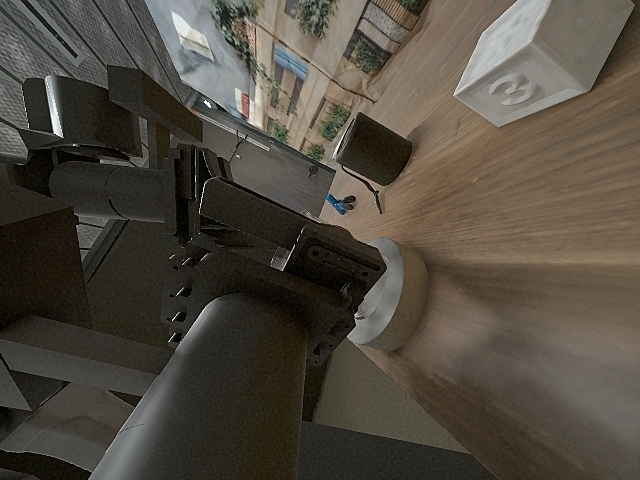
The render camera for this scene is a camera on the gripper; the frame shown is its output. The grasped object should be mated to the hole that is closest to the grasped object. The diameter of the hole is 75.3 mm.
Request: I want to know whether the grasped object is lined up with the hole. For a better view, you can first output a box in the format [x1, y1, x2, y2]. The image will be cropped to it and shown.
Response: [320, 240, 470, 390]
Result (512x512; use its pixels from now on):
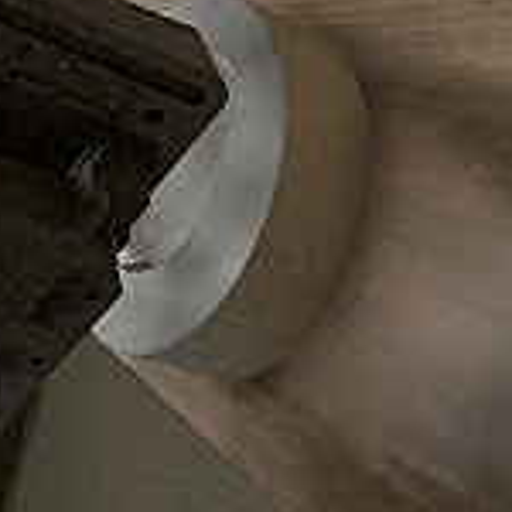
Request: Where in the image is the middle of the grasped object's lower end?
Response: (171, 157)
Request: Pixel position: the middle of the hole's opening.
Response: (152, 155)
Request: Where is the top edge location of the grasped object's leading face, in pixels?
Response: (220, 59)
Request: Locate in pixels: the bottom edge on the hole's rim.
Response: (115, 265)
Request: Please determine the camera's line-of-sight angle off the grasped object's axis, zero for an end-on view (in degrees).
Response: 70
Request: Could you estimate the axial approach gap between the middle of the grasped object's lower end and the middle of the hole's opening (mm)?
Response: 7.4
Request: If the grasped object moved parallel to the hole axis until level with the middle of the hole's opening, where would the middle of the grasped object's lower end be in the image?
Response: (192, 165)
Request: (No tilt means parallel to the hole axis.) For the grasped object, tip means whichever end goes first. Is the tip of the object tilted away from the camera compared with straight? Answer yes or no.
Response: no
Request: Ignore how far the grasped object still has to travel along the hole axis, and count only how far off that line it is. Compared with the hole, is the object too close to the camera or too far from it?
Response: Too close
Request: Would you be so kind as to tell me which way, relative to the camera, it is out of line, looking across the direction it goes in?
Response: Toward the camera
